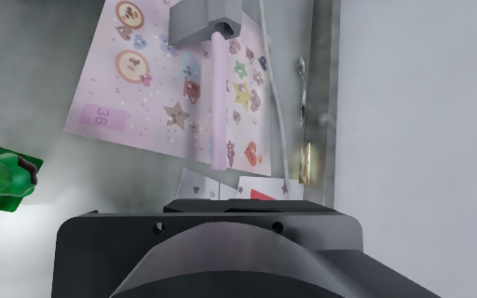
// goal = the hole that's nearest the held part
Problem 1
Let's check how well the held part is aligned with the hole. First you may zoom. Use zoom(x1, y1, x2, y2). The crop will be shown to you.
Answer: zoom(160, 0, 260, 100)
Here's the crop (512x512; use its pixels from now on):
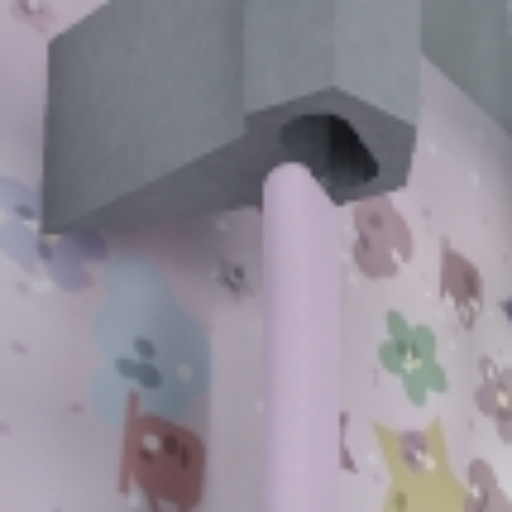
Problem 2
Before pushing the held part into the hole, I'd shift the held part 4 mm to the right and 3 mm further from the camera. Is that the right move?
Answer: Yes. It's already straight, so go ahead.
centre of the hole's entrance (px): (330, 152)
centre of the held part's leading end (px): (303, 186)
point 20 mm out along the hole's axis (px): (328, 271)
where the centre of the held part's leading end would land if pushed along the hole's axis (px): (303, 140)
